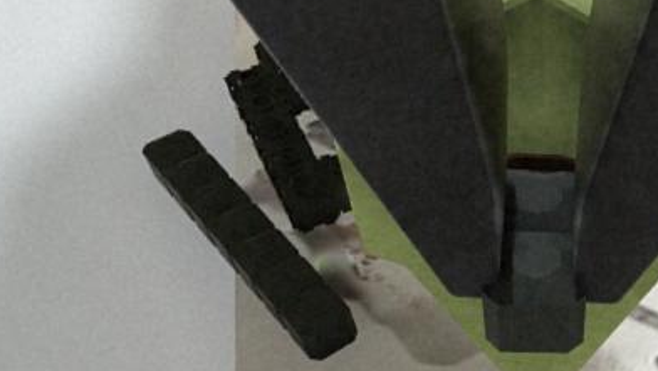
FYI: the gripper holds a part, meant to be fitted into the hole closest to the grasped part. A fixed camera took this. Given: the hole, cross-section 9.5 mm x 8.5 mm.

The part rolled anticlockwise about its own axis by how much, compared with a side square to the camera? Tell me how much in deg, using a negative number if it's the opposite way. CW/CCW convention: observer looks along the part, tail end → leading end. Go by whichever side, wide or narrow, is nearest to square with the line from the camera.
2
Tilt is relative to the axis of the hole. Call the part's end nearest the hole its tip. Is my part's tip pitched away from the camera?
Yes.
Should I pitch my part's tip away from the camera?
No.
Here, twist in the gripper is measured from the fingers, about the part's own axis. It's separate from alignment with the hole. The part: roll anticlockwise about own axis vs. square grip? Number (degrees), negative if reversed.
2
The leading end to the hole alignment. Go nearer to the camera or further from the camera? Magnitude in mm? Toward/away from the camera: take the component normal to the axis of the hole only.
Further, 7.4 mm
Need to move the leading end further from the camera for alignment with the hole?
Yes
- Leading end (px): [539, 193]
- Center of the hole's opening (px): [538, 187]
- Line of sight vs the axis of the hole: 46 deg
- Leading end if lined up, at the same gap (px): [537, 245]
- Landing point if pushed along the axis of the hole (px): [540, 134]
